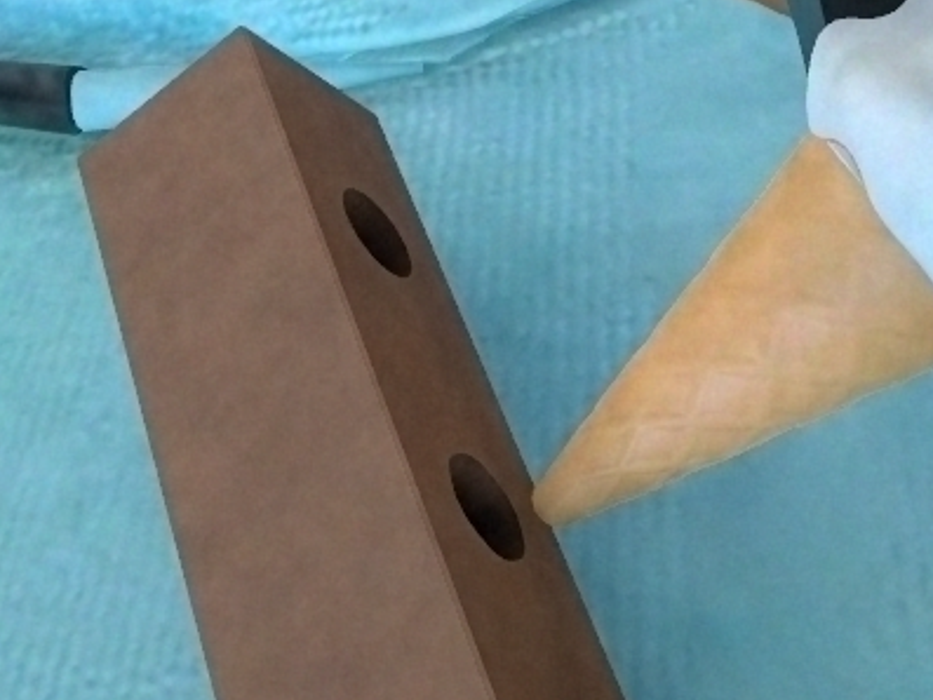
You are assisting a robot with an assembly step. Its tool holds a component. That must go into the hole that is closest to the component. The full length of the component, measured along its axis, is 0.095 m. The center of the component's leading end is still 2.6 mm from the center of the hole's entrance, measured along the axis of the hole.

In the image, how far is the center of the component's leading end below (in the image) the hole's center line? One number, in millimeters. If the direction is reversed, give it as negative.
+4.0
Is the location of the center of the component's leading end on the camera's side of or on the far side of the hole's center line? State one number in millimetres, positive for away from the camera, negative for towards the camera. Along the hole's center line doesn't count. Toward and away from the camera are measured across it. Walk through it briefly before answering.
Leading end at (540, 514), hole at (487, 506)
Gap along the axis ≈ 2.6 mm
Pushed straight in, it lands at (522, 525)
Its miss has a component of 20.3 px away from the camera
Scale that way ≈ 3.11 px/mm
Offset = 20.3 / 3.11 = 6.5 mm
So: +6.5
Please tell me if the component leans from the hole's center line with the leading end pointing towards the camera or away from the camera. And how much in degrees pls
1 degree towards
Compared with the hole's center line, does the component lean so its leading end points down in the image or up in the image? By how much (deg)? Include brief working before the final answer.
Leading end at (540, 514)
50 mm back along its center line: (882, 247)
If it were straight, that would be at (914, 289)
The difference has a component of 52.4 px up in the image
At about 9.55 px/mm, that's 52.4 / 9.55 = 5.5 mm
Its rear end leans asin(5.5 / 50) = 6° that way, so its leading end points down in the image
So: 6 degrees down
